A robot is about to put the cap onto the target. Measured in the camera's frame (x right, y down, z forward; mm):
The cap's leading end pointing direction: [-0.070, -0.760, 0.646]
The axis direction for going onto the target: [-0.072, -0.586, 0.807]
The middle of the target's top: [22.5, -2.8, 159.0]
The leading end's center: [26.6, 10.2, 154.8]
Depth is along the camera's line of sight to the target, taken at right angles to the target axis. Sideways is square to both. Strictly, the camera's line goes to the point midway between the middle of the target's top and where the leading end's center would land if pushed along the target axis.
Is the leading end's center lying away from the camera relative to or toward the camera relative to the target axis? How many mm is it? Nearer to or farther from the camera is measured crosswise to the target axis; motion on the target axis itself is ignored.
Away, 8.7 mm
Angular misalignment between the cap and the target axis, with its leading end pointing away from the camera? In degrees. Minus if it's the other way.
-13
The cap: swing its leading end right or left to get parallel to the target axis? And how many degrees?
Left, 4 degrees
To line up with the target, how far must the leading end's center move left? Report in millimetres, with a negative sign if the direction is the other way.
0.4
